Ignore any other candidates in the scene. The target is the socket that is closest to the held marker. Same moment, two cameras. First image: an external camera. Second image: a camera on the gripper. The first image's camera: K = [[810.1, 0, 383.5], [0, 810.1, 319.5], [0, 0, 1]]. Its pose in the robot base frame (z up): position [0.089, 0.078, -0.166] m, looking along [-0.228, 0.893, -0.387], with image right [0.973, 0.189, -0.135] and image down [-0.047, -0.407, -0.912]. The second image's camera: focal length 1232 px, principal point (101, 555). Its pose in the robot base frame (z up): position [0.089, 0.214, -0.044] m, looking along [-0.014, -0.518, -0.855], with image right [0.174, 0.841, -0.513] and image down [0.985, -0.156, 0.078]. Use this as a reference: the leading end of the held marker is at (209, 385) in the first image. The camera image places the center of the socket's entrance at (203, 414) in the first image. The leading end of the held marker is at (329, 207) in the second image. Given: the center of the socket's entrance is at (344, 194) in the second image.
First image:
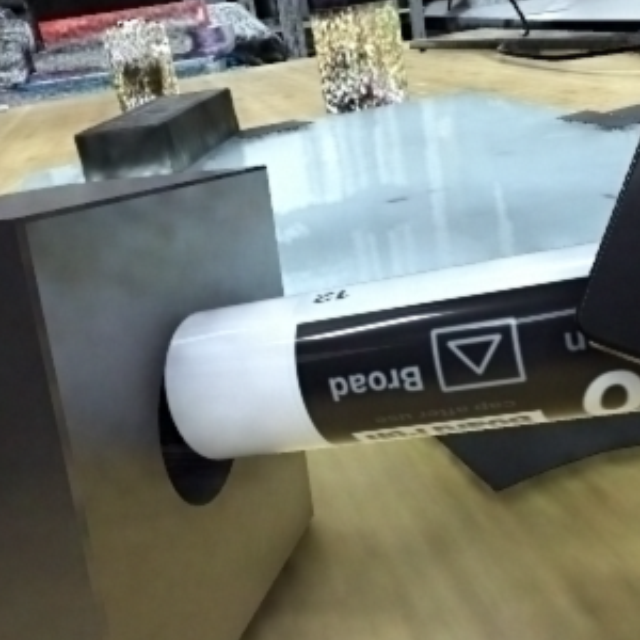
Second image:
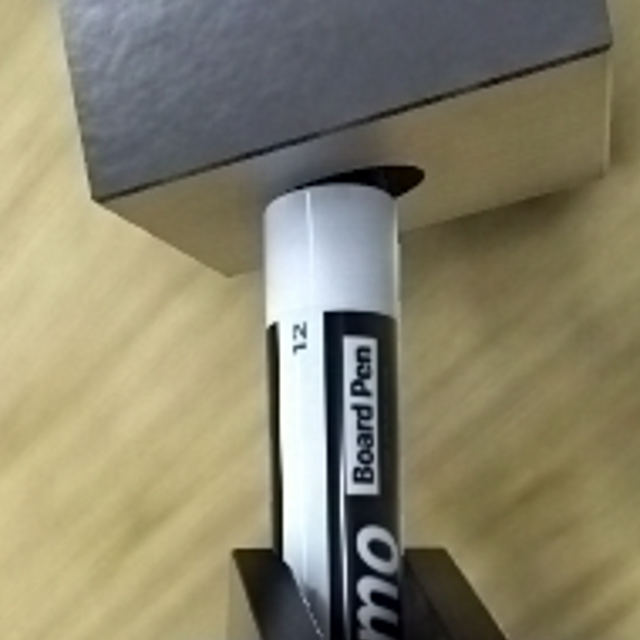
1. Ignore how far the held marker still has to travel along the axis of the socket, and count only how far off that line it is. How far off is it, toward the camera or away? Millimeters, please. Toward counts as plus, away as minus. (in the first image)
+3.0 mm
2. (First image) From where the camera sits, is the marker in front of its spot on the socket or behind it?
in front
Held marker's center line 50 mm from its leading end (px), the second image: (336, 568)
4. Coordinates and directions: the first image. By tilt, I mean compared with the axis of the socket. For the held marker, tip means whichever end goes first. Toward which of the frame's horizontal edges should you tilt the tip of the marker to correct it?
Toward the top edge
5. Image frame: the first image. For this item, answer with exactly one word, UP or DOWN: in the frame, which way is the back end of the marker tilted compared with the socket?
UP
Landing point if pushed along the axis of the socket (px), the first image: (191, 385)
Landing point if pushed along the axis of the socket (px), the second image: (326, 191)
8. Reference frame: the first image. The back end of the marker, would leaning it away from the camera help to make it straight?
Yes
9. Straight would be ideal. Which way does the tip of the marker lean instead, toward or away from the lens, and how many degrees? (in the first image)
Away from the lens, 9.7°
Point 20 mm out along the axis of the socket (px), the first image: (355, 411)
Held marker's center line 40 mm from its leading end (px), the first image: (528, 338)
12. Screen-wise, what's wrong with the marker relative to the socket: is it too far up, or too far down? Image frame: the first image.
It's too far up on the screen.
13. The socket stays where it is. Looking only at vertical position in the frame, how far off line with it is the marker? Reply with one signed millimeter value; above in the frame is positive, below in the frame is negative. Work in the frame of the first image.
+3.6 mm
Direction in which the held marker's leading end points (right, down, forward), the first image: [-0.91, 0.15, 0.38]
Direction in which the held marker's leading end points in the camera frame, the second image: [0.00, -1.00, 0.10]
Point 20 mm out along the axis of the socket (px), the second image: (369, 334)
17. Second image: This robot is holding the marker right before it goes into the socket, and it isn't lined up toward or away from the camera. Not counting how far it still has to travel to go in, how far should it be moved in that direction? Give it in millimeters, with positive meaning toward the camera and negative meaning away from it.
-4.1 mm
